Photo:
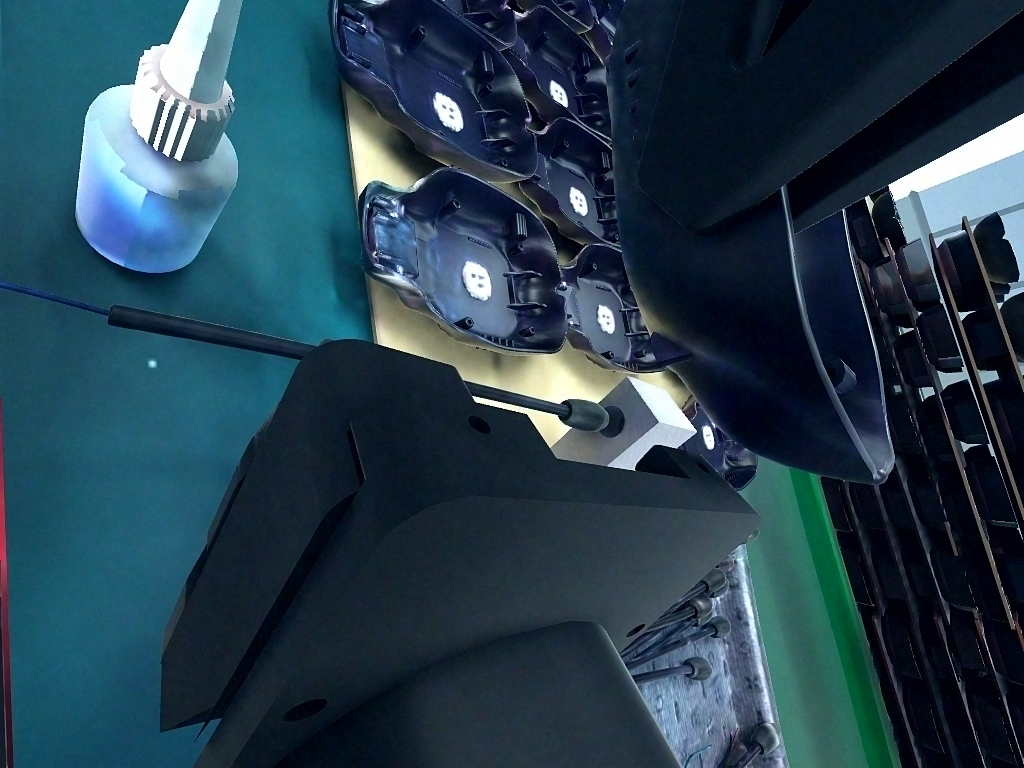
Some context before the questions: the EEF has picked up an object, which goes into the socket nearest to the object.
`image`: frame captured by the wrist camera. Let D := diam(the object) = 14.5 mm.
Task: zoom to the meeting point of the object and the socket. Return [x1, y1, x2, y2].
[490, 360, 630, 500]
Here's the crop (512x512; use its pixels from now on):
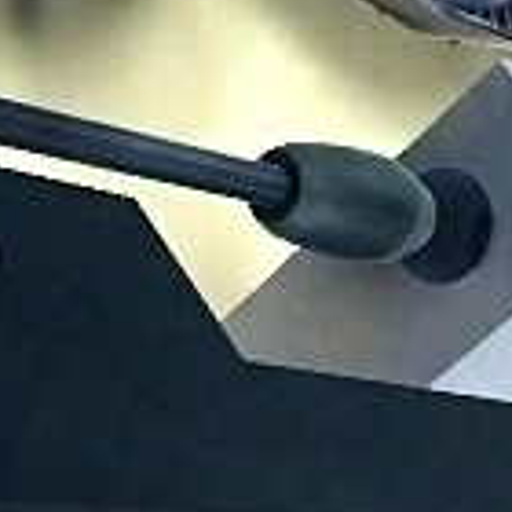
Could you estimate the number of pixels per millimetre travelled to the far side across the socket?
6.4
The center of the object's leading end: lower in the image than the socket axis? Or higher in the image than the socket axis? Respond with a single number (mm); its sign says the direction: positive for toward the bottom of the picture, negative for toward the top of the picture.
0
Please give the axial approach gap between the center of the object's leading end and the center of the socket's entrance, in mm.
2
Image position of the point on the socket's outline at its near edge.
(491, 237)
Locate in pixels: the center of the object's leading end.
(406, 217)
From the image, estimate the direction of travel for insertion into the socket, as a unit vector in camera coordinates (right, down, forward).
[0.71, 0.19, 0.67]
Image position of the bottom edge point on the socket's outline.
(428, 283)
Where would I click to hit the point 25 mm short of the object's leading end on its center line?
(286, 191)
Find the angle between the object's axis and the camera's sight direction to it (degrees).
36
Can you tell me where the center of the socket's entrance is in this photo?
(441, 225)
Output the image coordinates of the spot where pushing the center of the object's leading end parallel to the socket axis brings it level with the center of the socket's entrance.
(416, 219)
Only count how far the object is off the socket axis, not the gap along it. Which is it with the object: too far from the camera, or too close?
Too far from the camera, 4 mm.
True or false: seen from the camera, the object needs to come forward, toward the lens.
True
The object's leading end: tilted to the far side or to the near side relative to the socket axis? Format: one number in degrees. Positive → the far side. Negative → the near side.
0
